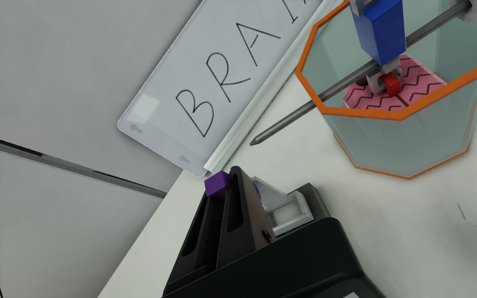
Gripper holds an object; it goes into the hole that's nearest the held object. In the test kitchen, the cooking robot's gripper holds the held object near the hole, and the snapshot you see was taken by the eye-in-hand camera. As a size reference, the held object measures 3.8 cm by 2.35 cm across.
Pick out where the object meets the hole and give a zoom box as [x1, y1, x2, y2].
[190, 108, 380, 298]
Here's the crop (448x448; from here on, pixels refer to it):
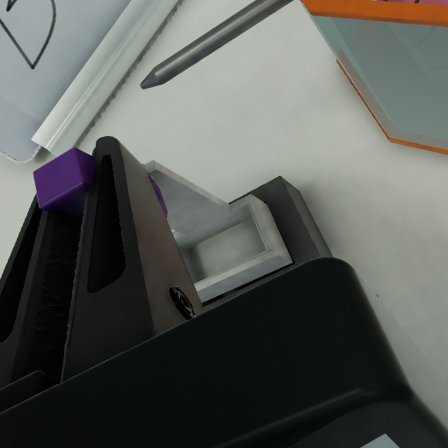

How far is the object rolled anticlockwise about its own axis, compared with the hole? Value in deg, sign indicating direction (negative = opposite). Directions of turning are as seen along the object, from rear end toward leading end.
-1.1
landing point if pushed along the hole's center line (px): (237, 255)
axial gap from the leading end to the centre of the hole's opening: 2.8 mm

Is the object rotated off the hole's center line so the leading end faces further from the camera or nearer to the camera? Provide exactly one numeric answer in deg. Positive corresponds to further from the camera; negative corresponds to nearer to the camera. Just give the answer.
0.8
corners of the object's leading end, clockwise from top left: (181, 246), (267, 204), (293, 262), (201, 303)

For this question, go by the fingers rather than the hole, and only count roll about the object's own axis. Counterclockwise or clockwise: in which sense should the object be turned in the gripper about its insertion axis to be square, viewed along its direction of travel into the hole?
Counterclockwise

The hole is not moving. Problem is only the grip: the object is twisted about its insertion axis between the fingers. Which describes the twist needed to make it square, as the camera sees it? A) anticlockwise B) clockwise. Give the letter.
A
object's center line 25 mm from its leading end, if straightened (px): (204, 240)
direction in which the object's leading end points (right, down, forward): [0.55, 0.37, 0.75]
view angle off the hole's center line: 25.3°
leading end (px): (234, 253)
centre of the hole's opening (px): (232, 254)

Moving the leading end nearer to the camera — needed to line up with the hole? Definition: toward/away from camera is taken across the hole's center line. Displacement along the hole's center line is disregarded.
no

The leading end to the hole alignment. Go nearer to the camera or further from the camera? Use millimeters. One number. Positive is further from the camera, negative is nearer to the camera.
1.9
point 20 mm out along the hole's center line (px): (209, 244)
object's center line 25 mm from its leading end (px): (205, 241)
